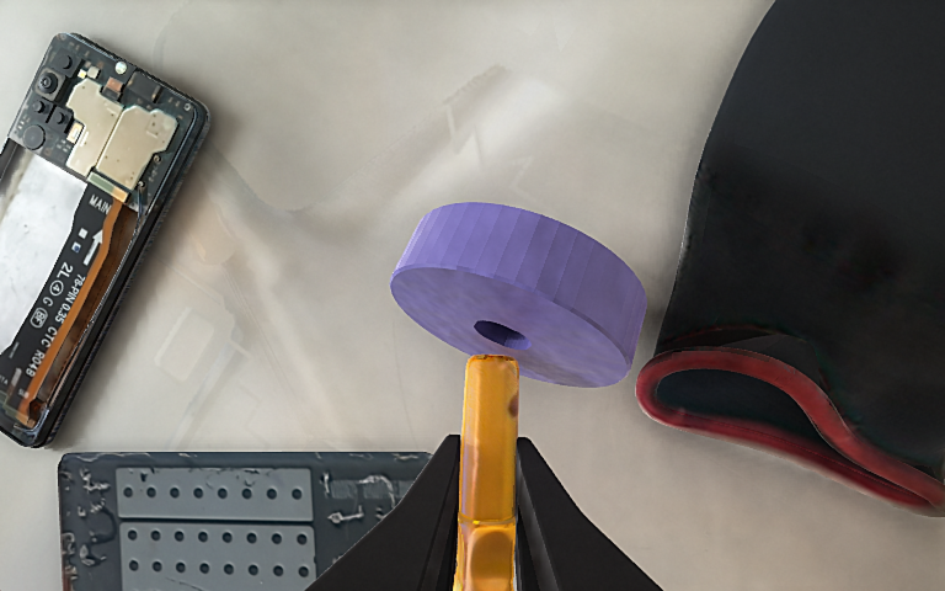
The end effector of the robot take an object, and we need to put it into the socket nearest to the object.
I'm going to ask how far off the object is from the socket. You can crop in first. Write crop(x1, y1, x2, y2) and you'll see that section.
crop(340, 230, 620, 510)
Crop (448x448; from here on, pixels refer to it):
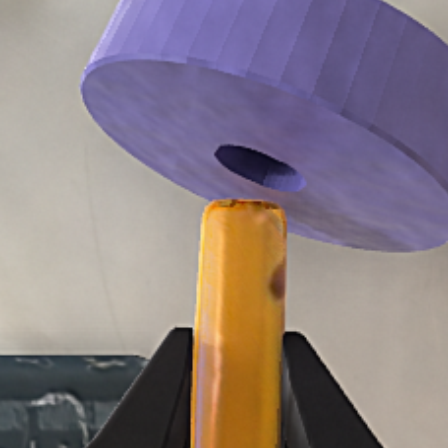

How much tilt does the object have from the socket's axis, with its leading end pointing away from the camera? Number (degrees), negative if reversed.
-14

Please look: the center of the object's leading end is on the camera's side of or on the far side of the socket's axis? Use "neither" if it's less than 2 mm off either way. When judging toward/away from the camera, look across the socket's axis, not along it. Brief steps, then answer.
Leading end at (244, 199), socket at (259, 169)
Gap along the axis ≈ 2.5 mm
Pushed straight in, it lands at (250, 184)
Its miss has a component of 17.9 px away from the camera
Scale that way ≈ 2.12 px/mm
Offset = 17.9 / 2.12 = 8.4 mm
Answer: Far side

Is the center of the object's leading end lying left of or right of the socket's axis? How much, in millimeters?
Left, 0.3 mm
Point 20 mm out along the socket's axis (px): (205, 307)
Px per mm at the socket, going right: 7.2
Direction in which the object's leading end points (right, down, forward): [0.05, -0.99, 0.16]
